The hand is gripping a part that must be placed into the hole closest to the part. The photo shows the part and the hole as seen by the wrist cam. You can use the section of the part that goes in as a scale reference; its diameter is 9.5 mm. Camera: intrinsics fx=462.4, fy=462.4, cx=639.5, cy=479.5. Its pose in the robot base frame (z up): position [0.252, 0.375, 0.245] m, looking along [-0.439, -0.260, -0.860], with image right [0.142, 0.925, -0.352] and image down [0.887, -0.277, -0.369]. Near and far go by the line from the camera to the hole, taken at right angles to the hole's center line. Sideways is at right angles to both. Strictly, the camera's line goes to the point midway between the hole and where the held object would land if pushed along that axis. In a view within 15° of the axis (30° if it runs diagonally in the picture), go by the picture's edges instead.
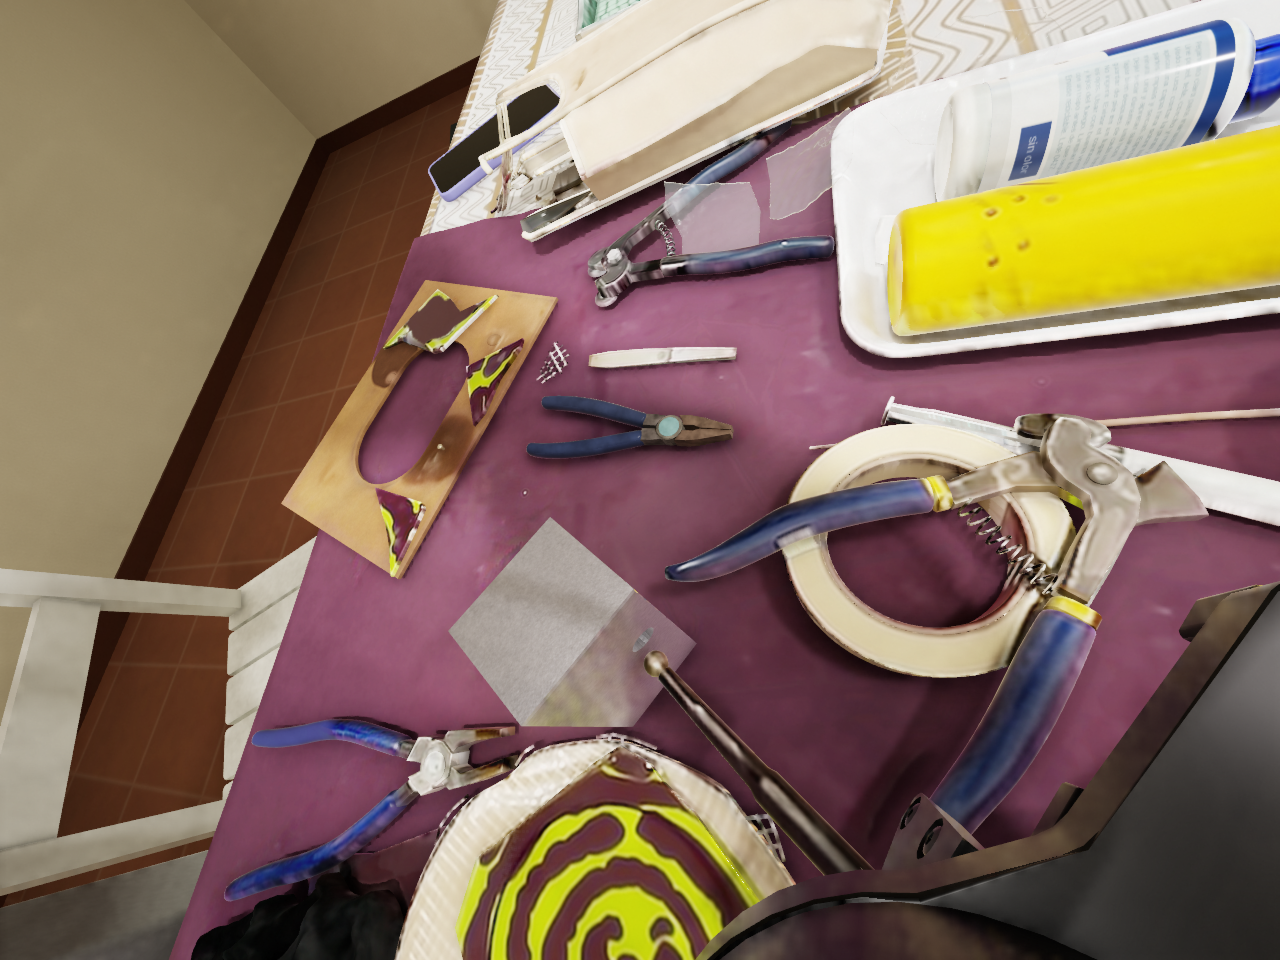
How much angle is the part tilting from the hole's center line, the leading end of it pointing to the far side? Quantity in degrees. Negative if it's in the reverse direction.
+12

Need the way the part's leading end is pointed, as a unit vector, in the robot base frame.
[-0.75, -0.63, -0.22]

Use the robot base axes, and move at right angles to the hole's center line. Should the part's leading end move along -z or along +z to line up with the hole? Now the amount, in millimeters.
+z, 9.2 mm

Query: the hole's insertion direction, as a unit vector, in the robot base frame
[-0.76, -0.65, 0.00]

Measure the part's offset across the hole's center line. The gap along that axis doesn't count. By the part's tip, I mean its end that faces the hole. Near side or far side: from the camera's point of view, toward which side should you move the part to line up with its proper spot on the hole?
Near side

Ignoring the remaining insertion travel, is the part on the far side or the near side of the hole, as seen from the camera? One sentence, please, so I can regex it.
It is on the far side.
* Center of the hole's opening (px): (643, 639)
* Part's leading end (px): (648, 655)
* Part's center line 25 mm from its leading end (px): (692, 702)
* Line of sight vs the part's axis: 61°
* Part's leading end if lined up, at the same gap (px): (647, 643)
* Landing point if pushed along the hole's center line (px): (644, 651)
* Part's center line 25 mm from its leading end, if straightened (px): (698, 702)
